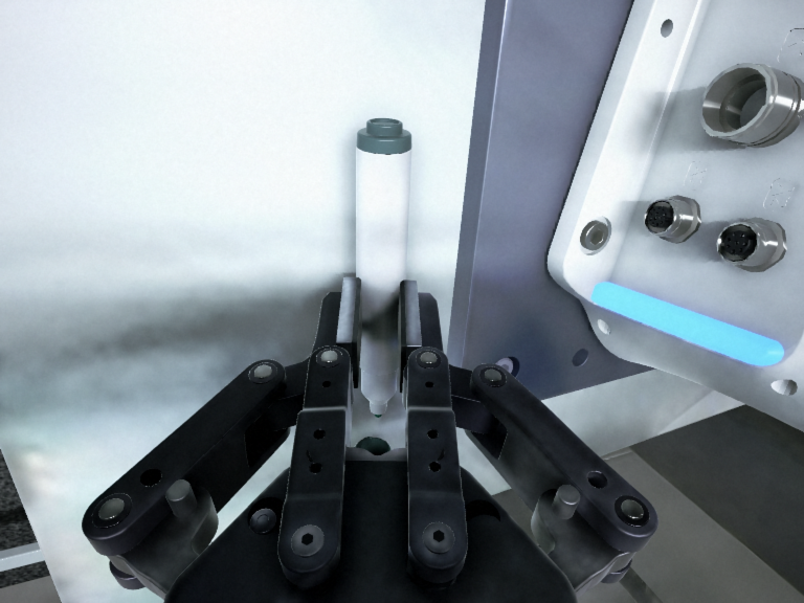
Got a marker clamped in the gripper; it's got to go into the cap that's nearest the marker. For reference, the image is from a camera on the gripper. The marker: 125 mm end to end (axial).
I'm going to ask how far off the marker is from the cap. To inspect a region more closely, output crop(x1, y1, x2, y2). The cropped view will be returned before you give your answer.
crop(310, 360, 450, 500)
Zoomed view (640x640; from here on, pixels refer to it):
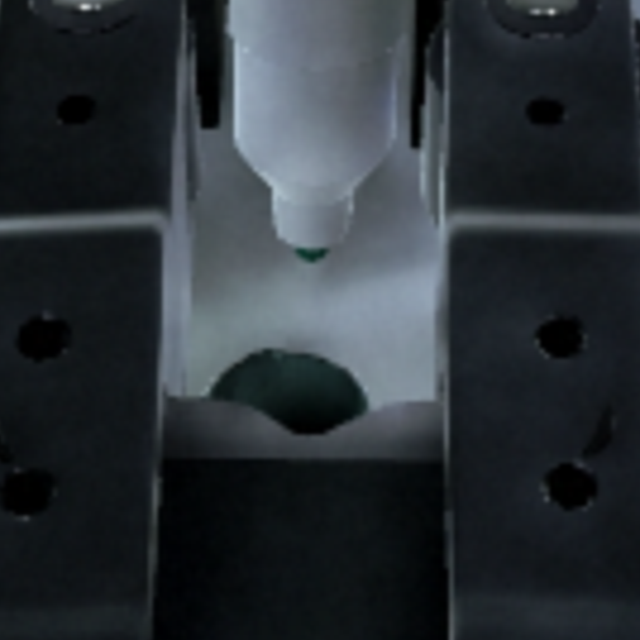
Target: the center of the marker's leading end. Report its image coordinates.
(311, 255)
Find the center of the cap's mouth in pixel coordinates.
(286, 407)
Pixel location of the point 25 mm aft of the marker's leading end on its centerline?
(316, 54)
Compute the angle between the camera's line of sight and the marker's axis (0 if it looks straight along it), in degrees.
46°
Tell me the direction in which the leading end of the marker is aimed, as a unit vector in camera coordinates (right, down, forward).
[-0.04, 0.85, 0.52]
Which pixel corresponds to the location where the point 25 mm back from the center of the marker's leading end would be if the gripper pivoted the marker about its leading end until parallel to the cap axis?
(315, 38)
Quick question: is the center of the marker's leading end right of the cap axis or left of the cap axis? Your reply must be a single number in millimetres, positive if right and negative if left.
2
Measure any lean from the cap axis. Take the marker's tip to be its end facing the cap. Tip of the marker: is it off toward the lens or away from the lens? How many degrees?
Away from the lens, 6°
